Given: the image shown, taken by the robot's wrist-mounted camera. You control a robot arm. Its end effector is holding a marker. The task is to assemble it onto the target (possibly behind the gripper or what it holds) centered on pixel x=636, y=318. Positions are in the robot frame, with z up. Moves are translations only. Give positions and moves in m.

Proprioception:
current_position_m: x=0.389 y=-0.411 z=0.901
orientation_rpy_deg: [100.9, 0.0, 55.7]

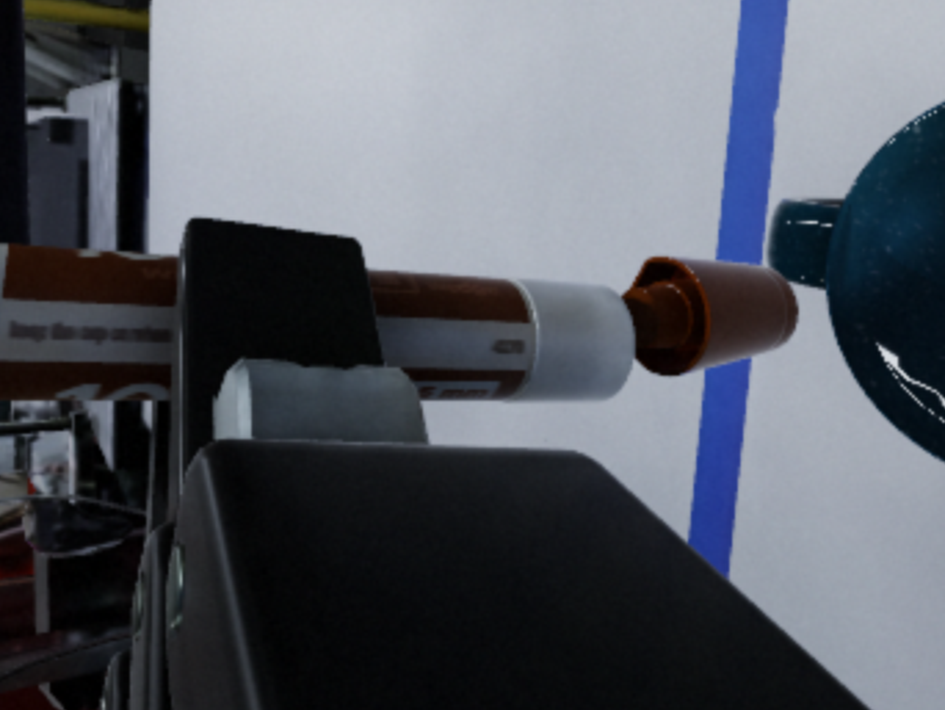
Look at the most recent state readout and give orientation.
[100.9, 0.0, 55.7]
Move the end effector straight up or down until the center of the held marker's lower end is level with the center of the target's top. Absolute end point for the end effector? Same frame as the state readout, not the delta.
x=0.389 y=-0.411 z=0.895
